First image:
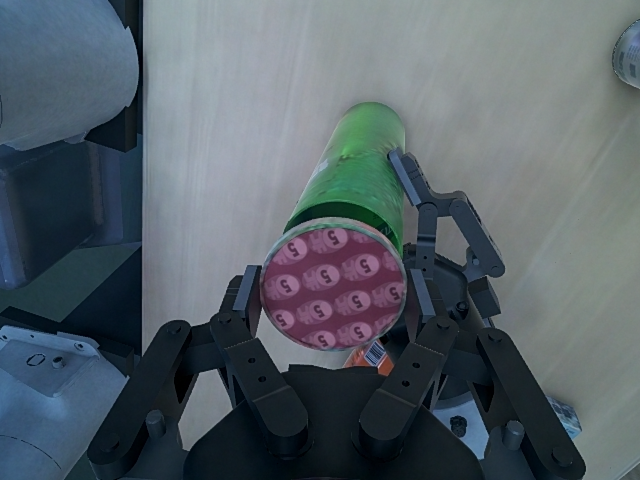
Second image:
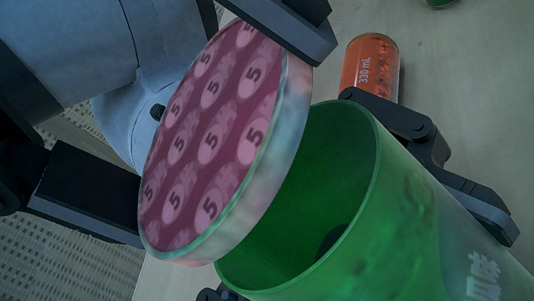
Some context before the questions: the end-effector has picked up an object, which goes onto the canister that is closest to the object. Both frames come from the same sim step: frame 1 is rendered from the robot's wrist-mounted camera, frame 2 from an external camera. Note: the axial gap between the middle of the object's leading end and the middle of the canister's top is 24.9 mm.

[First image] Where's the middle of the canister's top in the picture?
(340, 255)

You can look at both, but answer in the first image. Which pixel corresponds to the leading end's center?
(332, 283)

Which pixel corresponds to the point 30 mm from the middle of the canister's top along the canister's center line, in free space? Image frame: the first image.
(331, 288)

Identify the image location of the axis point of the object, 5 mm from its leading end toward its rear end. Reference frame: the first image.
(332, 289)

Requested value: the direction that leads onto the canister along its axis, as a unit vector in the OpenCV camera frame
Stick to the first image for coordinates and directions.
[0.19, -0.51, 0.84]

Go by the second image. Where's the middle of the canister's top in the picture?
(285, 187)

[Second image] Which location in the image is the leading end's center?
(225, 139)

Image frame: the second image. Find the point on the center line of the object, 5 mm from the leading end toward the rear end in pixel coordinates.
(209, 132)

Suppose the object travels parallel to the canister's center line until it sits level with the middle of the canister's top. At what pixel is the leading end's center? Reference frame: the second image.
(284, 185)

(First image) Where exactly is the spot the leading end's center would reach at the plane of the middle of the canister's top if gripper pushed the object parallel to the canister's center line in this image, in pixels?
(340, 256)

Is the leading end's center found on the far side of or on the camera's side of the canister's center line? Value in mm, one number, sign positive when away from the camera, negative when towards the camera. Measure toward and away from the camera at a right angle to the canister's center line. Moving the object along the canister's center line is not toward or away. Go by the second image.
0.8

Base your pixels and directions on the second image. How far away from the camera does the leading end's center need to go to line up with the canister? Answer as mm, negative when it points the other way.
-0.8

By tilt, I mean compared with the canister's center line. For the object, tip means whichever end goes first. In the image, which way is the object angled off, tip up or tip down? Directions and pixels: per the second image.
Tip up

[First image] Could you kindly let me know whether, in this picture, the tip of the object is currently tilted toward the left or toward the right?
The tip is tilted toward the left.

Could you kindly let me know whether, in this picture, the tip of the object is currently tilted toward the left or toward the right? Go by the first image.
The tip is tilted toward the left.
